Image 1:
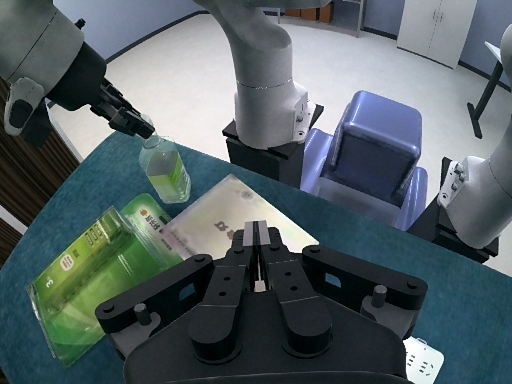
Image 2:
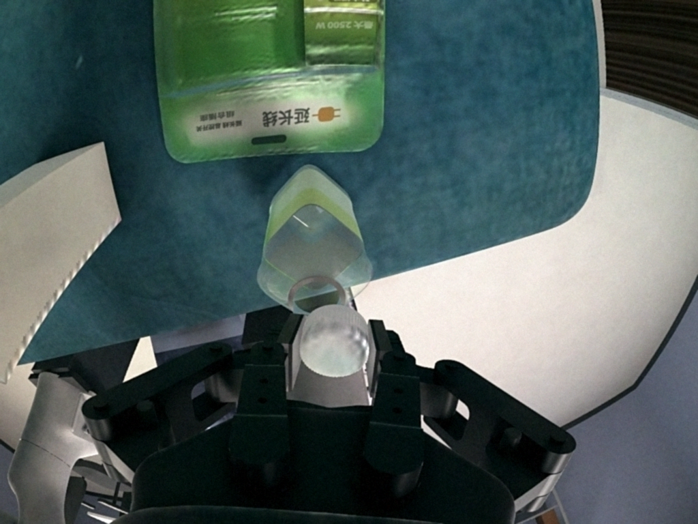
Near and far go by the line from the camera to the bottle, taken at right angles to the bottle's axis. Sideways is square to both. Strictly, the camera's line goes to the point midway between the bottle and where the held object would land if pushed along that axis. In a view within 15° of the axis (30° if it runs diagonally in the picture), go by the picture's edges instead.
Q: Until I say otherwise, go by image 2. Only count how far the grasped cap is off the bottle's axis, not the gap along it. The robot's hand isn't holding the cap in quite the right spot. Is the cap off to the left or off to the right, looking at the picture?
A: It's off to the right.

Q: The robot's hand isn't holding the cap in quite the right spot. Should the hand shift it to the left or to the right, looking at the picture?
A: It should shift it to the left.

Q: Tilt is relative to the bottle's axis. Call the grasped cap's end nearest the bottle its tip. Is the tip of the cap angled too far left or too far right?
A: Too far right

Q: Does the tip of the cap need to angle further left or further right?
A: Further left

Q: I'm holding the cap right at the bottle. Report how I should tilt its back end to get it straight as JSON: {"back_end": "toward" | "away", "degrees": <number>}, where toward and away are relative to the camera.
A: {"back_end": "away", "degrees": 8}

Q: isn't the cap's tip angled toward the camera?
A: no

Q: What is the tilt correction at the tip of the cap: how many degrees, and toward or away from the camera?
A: 8° toward the camera
